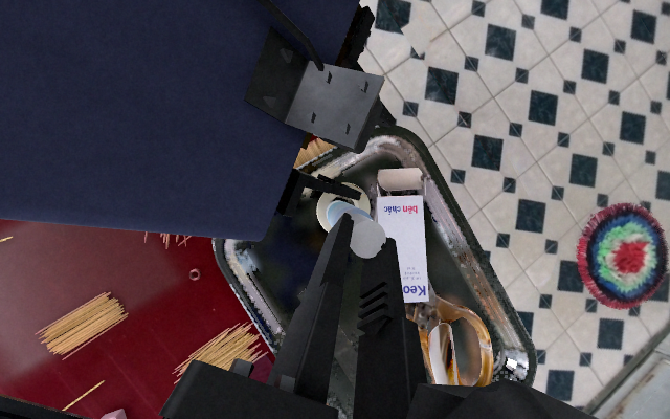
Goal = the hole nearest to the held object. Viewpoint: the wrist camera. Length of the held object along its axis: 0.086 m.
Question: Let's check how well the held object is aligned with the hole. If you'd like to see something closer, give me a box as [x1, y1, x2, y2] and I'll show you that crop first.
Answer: [290, 170, 400, 280]
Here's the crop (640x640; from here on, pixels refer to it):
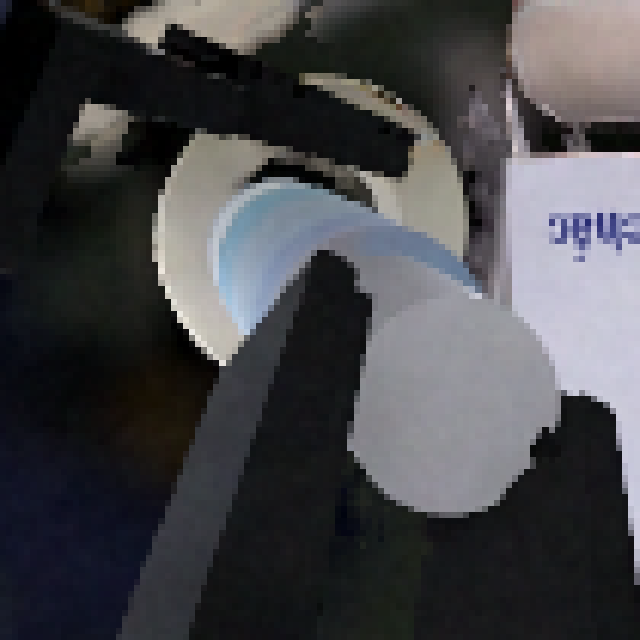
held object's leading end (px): [279, 251]
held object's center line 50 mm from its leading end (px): [351, 315]
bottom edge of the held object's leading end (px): [278, 323]
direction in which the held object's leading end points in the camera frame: [-0.14, -0.12, 0.98]
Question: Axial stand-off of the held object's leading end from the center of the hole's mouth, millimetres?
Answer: Unclear from nearly end-on: roughly 3 to 22 mm. A look from the side would help.
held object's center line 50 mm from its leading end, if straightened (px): [342, 257]
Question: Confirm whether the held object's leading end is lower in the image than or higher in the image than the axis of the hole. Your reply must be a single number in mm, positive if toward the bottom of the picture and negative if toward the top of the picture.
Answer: 3
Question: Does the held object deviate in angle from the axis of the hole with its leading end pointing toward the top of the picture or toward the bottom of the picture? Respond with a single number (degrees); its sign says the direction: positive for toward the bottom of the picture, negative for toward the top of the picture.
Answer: -7
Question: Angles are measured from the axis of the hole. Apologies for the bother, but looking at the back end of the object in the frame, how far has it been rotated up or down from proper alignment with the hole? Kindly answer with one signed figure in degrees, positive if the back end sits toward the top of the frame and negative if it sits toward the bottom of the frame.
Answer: -7°
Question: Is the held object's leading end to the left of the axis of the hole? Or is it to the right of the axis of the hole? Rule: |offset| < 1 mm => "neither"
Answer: left
